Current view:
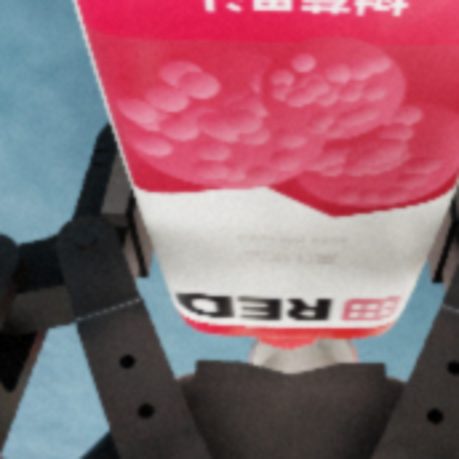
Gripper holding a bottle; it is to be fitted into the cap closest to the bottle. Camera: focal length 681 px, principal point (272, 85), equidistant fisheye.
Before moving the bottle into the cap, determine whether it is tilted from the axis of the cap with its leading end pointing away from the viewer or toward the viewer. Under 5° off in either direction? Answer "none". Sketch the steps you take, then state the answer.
If it were straight, the bottle would be seen about 32° from end-on
It's seen about 21° from end-on
Its back end leans 32 - 21 = 11° toward the viewer, so its leading end points away from the viewer
=> Away
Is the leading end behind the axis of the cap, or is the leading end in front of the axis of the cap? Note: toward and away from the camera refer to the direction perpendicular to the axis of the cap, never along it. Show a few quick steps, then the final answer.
Leading end at (288, 302), cap at (303, 361)
Gap along the axis ≈ 20.0 mm
Pushed straight in, it lands at (287, 332)
Its miss has a component of 28.9 px away from the viewer
Scale that way ≈ 2.43 px/mm
Offset = 28.9 / 2.43 = 11.9 mm
=> Behind
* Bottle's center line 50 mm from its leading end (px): (290, 235)
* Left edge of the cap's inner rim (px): (253, 359)
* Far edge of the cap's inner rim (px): (305, 319)
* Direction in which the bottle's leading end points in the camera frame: [0.01, 0.64, 0.77]
